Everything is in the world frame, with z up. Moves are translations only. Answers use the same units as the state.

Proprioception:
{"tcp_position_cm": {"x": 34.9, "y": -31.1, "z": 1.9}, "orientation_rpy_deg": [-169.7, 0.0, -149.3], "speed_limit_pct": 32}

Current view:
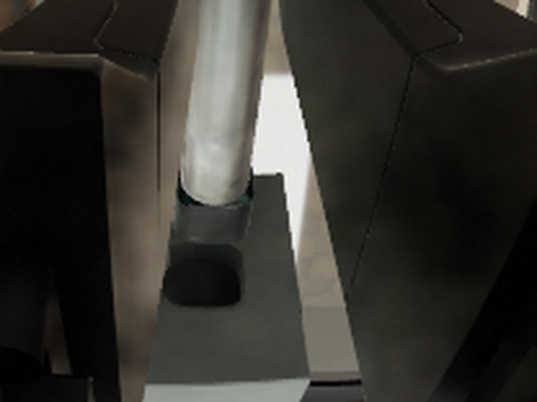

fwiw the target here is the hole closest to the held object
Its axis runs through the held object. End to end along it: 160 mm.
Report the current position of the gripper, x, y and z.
{"x": 34.9, "y": -31.1, "z": 1.9}

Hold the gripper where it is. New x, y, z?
{"x": 34.9, "y": -31.1, "z": 1.9}

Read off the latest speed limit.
32%
